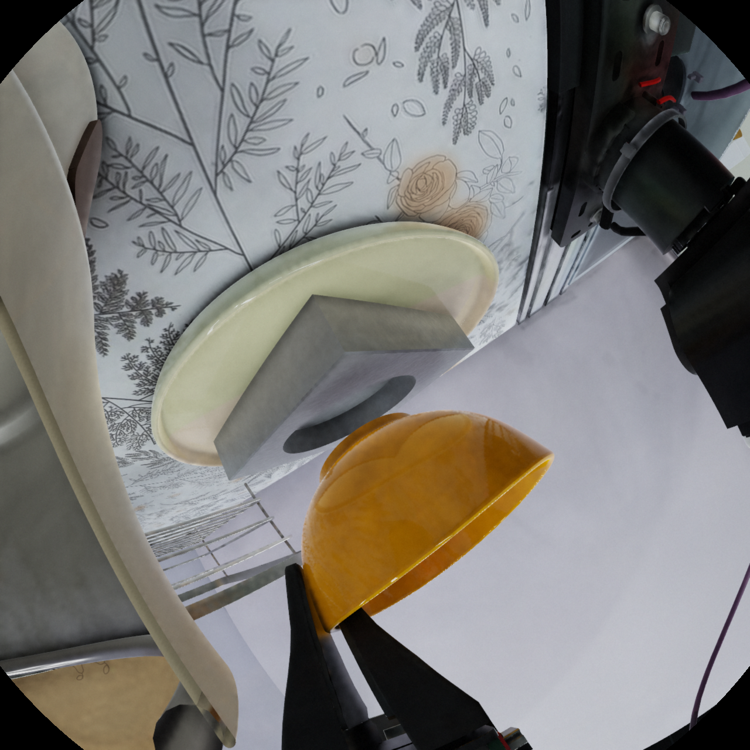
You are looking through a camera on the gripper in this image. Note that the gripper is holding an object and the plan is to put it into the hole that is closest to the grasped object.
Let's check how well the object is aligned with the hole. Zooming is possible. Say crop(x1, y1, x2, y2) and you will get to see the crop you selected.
crop(180, 220, 560, 600)
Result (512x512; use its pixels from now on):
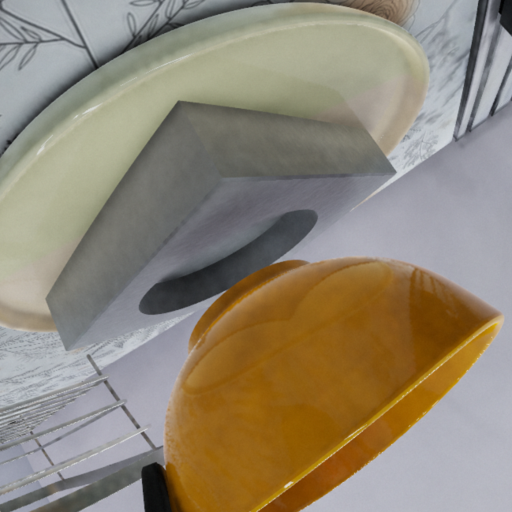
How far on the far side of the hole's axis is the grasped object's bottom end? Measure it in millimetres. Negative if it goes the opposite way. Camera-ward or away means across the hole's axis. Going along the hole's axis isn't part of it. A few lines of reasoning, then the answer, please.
Leading end at x=256, y=318, hole at x=231, y=266
Gap along the axis ≈ 26.9 mm
Pushed straight in, it lands at x=220, y=251
Its miss has a component of 18.5 px nearer to the camera
Scale that way ≈ 0.62 px/mm
Offset = 18.5 / 0.62 = 29.8 mm
Final answer: -29.8
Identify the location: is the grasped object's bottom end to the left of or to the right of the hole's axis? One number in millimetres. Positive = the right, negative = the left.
-0.9
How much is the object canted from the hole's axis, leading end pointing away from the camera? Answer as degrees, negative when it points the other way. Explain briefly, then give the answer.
If it were straight, the object would be seen about 85° from end-on
It's seen about 63° from end-on
Its back end leans 85 - 63 = 22° nearer to the camera, so its leading end points further from the camera
Final answer: 22
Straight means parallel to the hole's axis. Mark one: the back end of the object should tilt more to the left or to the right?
left
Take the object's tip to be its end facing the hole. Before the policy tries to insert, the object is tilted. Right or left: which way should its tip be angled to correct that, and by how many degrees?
Right, 7 degrees
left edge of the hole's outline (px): x=143, y=313
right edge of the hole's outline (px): x=317, y=219
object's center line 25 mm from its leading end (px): x=299, y=373
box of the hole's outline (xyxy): [138, 209, 317, 314]
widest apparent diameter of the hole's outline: 202 px
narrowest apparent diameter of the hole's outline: 47 px
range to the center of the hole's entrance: 18.6 cm
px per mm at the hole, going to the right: 2.4
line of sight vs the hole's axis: 77°
